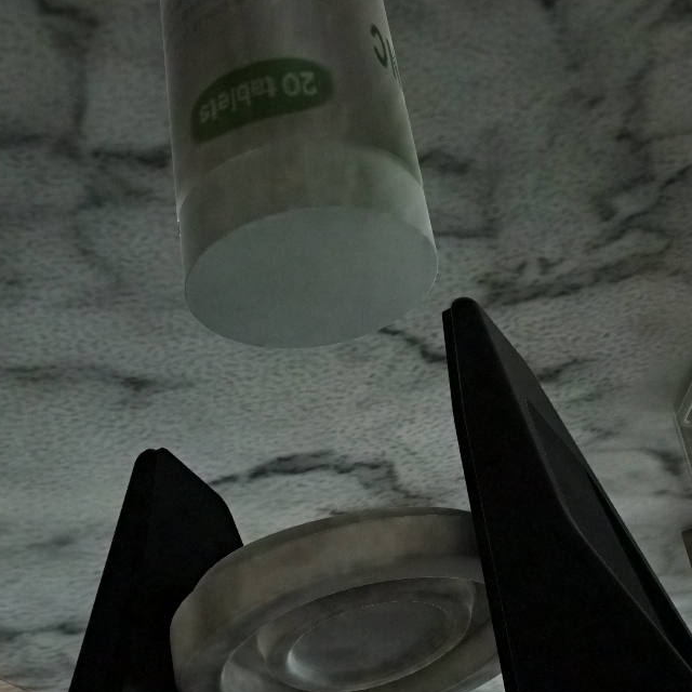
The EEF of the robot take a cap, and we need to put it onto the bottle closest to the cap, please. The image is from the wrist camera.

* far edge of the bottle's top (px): (322, 349)
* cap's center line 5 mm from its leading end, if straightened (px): (364, 641)
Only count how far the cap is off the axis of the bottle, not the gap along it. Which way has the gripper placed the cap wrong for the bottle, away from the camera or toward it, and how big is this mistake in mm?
Toward the camera, 6.0 mm.
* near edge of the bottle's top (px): (301, 207)
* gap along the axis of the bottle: 36.8 mm
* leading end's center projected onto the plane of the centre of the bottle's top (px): (307, 253)
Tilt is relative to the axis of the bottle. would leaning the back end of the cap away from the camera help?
yes
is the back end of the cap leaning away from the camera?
no
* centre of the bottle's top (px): (312, 284)
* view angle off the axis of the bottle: 57°
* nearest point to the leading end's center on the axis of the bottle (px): (360, 609)
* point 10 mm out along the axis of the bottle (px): (324, 362)
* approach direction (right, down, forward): [-0.15, -0.81, 0.57]
